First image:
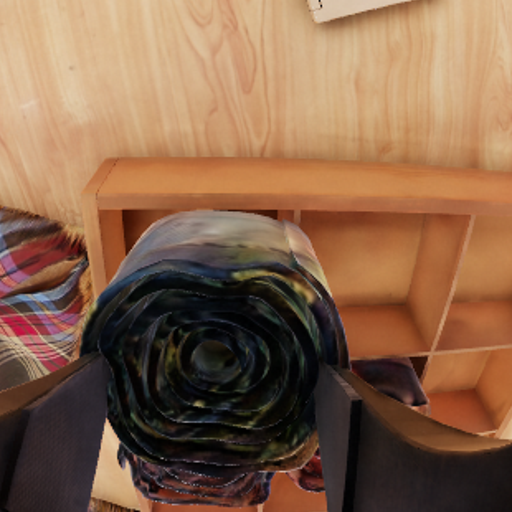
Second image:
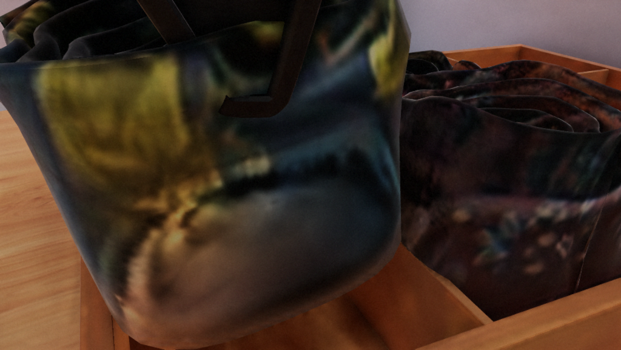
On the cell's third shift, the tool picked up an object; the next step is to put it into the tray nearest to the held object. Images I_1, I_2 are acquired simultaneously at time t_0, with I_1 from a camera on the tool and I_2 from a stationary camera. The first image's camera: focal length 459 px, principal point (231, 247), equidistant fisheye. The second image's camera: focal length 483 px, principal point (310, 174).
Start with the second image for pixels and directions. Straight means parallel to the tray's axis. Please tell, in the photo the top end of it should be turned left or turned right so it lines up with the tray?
right

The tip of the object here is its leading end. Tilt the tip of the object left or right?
Left

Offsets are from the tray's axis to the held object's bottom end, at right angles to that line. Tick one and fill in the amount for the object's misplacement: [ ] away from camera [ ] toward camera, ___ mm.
Away from camera, 10.8 mm

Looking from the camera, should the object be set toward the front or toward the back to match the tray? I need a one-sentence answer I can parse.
It should be set toward the front.

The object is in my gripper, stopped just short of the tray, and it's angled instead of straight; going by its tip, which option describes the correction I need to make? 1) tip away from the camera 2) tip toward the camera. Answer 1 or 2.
2

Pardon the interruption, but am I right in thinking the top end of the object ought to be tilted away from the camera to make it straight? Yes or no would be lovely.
Yes

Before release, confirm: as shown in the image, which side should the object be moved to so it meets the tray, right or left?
Right

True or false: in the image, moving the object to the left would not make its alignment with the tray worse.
False
